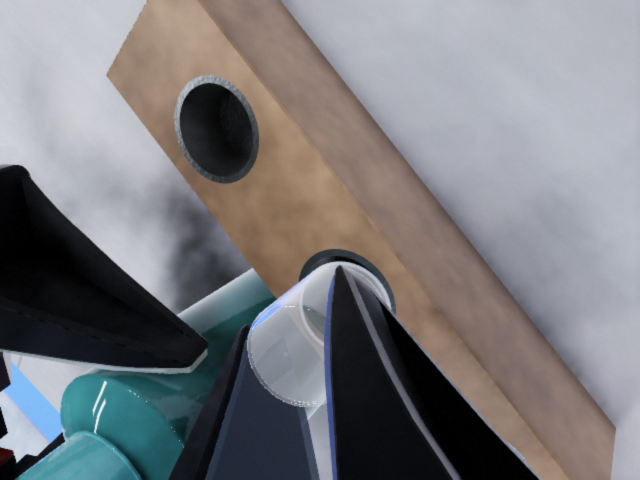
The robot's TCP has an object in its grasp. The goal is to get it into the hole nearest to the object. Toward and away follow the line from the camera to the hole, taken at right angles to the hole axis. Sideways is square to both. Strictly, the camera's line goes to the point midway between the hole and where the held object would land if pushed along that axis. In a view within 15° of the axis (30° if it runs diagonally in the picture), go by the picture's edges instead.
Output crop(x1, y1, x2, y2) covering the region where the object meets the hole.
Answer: crop(150, 170, 450, 470)
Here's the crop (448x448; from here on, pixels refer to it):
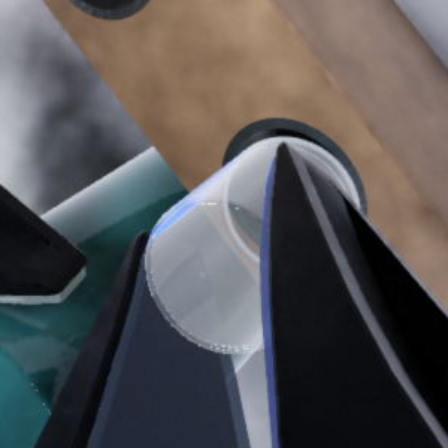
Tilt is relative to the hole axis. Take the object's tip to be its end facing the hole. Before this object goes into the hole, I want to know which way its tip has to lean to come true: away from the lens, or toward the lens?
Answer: Toward the lens
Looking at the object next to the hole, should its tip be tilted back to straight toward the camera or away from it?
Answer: Its tip should be tilted back toward the camera.
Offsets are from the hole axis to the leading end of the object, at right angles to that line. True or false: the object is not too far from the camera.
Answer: True
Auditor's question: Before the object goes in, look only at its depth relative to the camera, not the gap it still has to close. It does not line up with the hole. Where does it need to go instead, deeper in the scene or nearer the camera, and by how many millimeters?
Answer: Deeper in the scene, 5.0 mm
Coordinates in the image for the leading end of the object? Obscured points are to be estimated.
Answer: (290, 206)
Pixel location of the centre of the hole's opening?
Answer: (291, 194)
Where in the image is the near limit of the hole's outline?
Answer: (333, 154)
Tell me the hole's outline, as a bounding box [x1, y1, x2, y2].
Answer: [230, 128, 356, 256]
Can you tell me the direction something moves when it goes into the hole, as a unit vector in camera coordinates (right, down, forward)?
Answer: [0.50, -0.34, 0.80]
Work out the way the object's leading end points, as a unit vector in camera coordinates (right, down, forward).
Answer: [0.37, -0.22, 0.90]
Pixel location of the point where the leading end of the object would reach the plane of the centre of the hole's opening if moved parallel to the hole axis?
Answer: (315, 182)
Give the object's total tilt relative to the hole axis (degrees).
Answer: 12
